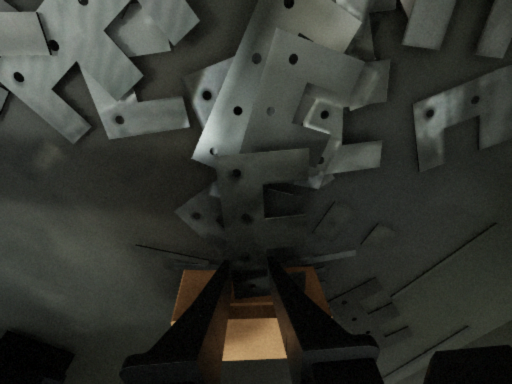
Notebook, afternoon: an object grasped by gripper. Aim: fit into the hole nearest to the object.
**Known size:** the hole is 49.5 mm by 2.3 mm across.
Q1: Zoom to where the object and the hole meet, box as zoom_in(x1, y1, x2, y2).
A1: zoom_in(100, 100, 360, 360)
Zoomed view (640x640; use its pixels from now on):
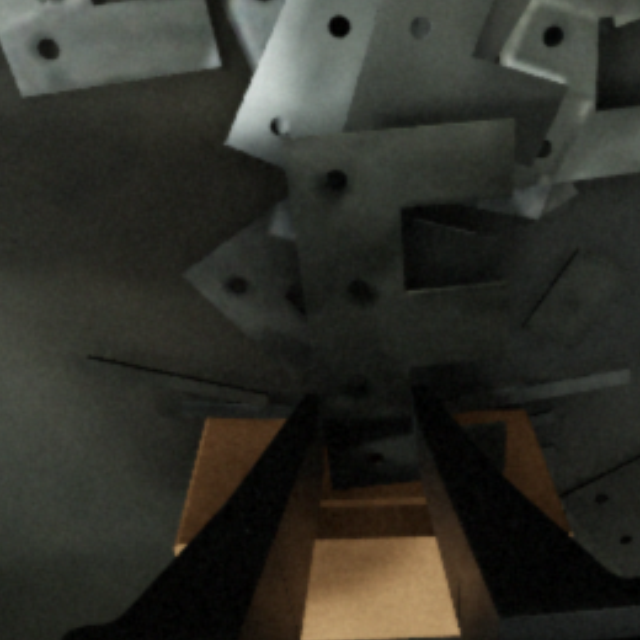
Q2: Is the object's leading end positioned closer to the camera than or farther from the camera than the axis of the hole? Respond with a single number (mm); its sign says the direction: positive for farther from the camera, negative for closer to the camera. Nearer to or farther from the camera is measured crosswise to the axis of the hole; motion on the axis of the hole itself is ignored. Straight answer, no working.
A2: 2.5
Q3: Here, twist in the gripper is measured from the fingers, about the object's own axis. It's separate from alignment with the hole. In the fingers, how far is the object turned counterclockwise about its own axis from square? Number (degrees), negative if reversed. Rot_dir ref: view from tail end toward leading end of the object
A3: 1
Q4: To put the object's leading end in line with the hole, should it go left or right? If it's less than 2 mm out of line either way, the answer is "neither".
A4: Left
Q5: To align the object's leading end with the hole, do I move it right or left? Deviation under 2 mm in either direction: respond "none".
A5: Left
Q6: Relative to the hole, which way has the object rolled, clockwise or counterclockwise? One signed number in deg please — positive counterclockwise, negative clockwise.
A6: 1
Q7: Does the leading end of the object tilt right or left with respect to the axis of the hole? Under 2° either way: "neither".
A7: Right
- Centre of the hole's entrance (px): (407, 501)
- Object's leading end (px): (418, 479)
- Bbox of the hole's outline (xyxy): [318, 495, 494, 507]
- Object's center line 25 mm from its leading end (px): (415, 411)
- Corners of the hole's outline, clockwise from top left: (318, 500), (492, 495), (494, 502), (318, 507)
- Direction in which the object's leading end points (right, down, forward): [0.07, 0.89, 0.45]
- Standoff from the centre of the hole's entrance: 6.4 mm
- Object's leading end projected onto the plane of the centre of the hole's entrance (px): (417, 495)
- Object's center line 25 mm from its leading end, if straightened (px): (425, 411)
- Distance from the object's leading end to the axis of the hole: 3.7 mm
